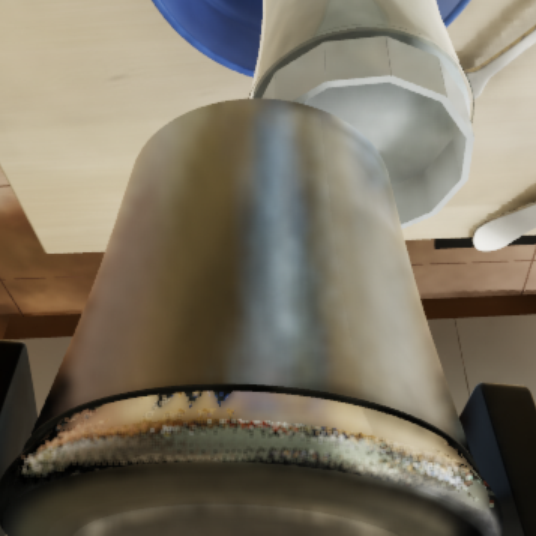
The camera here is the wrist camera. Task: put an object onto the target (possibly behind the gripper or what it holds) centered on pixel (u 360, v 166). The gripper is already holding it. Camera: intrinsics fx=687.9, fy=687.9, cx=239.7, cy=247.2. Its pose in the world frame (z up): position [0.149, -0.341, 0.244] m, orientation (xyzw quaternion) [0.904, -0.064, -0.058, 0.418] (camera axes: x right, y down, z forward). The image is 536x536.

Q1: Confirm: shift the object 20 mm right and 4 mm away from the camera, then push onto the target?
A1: Yes. It's already straight, so go ahead.

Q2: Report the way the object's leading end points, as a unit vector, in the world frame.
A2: [0.00, 0.03, -1.00]

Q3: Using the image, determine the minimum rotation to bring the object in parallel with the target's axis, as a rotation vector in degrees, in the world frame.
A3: [-2, 0, 0]

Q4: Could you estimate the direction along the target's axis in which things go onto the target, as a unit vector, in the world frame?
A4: [0.00, 0.00, -1.00]

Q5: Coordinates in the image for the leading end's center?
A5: (259, 199)

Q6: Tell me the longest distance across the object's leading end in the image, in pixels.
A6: 261

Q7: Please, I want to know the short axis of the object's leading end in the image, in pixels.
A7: 178

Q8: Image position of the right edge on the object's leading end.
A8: (390, 195)

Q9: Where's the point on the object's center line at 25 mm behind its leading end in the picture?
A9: (254, 312)

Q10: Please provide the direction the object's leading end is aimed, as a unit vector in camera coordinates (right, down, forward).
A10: [0.05, -0.78, 0.62]

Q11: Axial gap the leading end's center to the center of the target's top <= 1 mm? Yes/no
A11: No

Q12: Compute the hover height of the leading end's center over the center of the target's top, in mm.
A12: 13

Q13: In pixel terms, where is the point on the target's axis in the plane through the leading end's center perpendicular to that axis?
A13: (364, 212)

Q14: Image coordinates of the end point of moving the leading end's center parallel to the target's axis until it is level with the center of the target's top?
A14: (261, 153)

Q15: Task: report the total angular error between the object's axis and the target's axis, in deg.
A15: 2
